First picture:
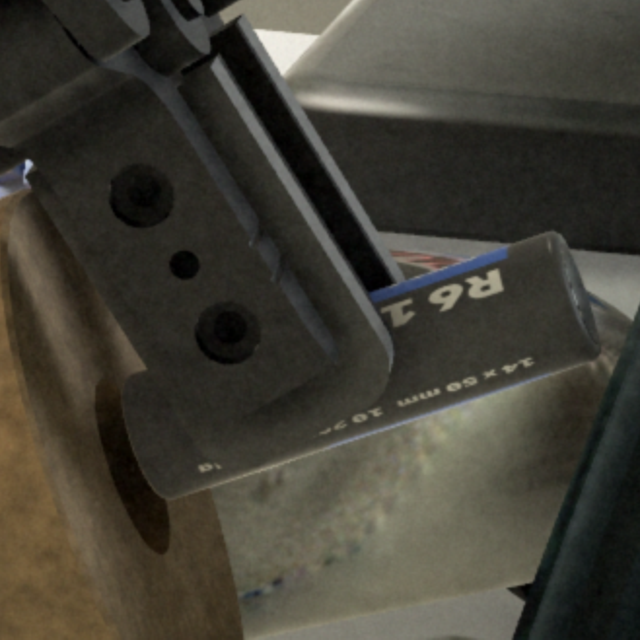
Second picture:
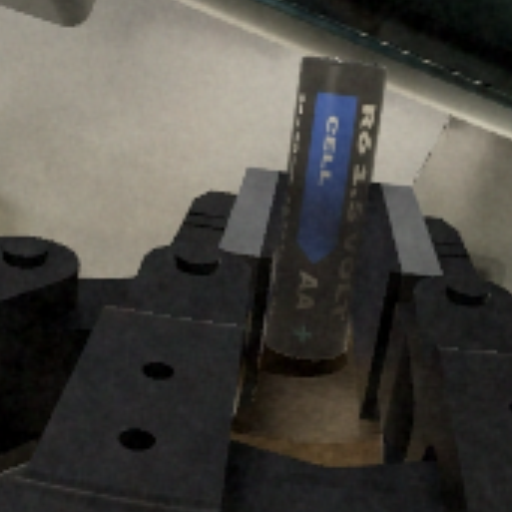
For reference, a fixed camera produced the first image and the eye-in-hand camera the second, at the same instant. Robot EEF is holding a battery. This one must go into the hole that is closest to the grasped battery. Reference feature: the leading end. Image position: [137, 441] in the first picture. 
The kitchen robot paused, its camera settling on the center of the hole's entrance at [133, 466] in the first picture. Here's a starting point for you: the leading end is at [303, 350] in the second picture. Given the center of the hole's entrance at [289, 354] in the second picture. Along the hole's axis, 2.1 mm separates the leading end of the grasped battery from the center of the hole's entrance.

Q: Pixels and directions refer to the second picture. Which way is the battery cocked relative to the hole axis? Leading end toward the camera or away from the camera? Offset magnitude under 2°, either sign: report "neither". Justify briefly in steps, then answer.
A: If it were straight, the battery would be seen about 69° from end-on
It's seen about 70° from end-on
Its rear end leans 70 - 69 = 1° away from the camera, so its leading end points toward the camera
Answer: neither
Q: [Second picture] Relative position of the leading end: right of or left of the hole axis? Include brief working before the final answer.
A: Leading end at [303, 350], hole at [289, 354]
Gap along the axis ≈ 2.1 mm
Pushed straight in, it lands at [301, 361]
Its miss has a component of 13.0 px right
Scale that way ≈ 5.93 px/mm
Offset = 13.0 / 5.93 = 2.2 mm
Answer: right
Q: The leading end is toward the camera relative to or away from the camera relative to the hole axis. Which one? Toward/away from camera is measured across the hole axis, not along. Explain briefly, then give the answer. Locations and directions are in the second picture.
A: The second picture: leading end at [303, 350], hole at [289, 354]
The first picture: leading end at [137, 441], hole at [133, 466]
Let g be the gap along the axis, d the offset away from the second picture's camera, and s the offset to the right in the second picture
s ≈ 2.2 mm
In the second picture it looks 0.9 mm out along the axis: 0.93 g + 0.37 d = 0.9
In the first picture it looks -2.3 mm across the axis (down is positive): 0.97 d + 0.23 s = -2.3
Solving: g = 2.1 mm, d = -2.9 mm
Answer: toward
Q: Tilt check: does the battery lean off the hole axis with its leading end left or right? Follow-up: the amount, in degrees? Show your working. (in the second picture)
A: Leading end at [303, 350]
30 mm back along its center line: [328, 178]
If it were straight, that would be at [324, 178]
The difference has a component of 4.0 px right
At about 6.19 px/mm, that's 4.0 / 6.19 = 0.6 mm
Its rear end leans asin(0.6 / 30) = 1° that way, so its leading end points left
Answer: left, 1°
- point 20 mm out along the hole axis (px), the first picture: [306, 404]
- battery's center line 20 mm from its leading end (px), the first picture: [312, 382]
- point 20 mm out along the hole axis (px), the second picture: [303, 244]
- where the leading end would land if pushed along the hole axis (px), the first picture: [119, 448]
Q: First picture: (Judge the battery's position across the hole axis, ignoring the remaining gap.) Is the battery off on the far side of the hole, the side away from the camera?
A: No
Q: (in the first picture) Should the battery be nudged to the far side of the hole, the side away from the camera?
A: Yes
